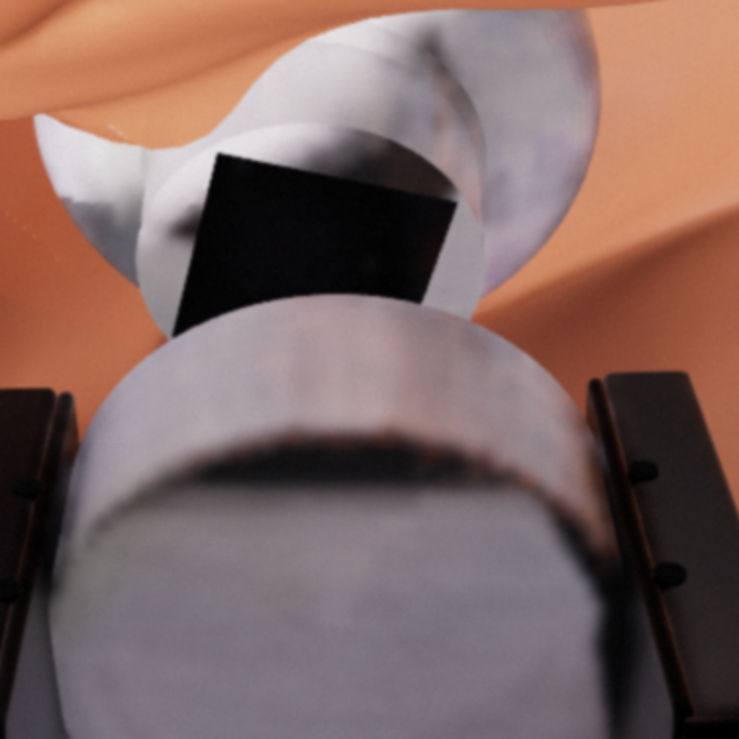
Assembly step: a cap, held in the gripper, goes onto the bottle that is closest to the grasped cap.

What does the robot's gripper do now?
Swing the cap's back end 7° away from the camera, pivoting on its leading end. Shift the cap 2.7 mm left and 3.1 mm away from the camera. Then guide it straight on.
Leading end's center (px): [337, 523]
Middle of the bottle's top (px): [310, 270]
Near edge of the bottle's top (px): [312, 121]
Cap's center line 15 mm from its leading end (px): [338, 667]
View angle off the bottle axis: 38°
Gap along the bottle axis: 33.8 mm
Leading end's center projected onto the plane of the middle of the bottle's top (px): [341, 242]
